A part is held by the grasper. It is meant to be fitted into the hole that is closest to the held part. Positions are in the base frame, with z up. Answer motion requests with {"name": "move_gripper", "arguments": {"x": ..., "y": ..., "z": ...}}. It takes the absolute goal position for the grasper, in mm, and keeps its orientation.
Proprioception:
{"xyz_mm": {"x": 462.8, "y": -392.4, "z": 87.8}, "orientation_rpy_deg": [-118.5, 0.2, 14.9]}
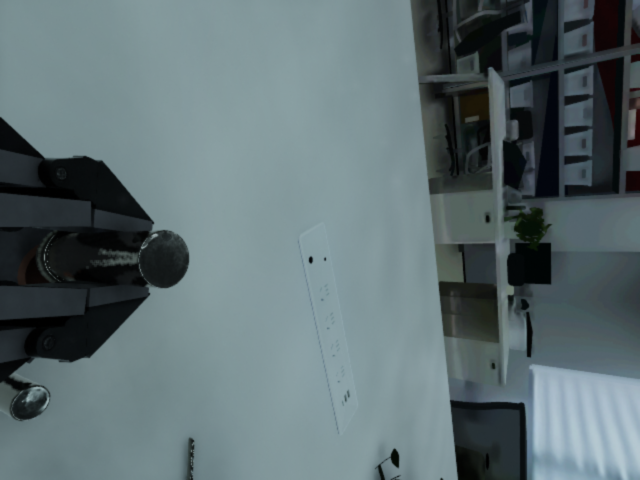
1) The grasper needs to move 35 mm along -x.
{"name": "move_gripper", "arguments": {"x": 427.8, "y": -392.4, "z": 87.8}}

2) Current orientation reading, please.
[-118.5, 0.2, 14.9]
